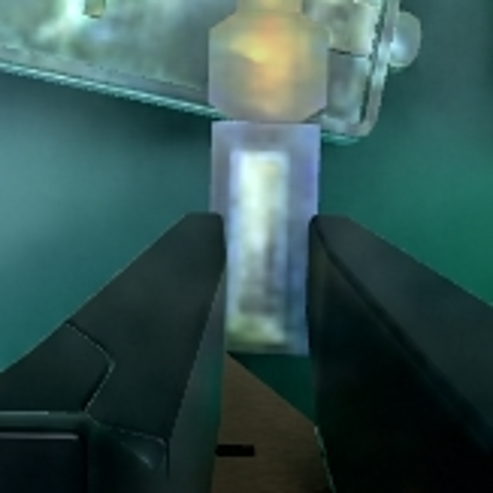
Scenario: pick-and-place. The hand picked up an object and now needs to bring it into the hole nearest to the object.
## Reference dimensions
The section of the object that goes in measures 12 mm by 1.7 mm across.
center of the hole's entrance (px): (195, 450)
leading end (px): (260, 352)
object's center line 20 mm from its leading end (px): (264, 173)
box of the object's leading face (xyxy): [206, 348, 313, 357]
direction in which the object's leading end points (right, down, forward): [-0.02, 1.00, 0.02]
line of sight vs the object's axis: 74 degrees
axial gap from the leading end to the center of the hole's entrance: 9.0 mm
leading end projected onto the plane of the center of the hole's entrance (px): (258, 431)
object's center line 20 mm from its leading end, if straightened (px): (263, 174)

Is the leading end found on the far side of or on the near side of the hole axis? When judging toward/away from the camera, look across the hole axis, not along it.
far side

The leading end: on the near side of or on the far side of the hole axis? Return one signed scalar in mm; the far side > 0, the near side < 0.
5.3

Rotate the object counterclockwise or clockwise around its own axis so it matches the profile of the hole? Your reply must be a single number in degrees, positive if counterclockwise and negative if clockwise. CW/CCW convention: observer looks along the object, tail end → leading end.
6

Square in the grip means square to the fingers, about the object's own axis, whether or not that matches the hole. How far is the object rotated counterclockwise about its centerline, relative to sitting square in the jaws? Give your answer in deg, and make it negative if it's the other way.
-7

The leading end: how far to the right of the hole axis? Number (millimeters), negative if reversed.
7.0

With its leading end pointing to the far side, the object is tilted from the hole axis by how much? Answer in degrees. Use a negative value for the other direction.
-2
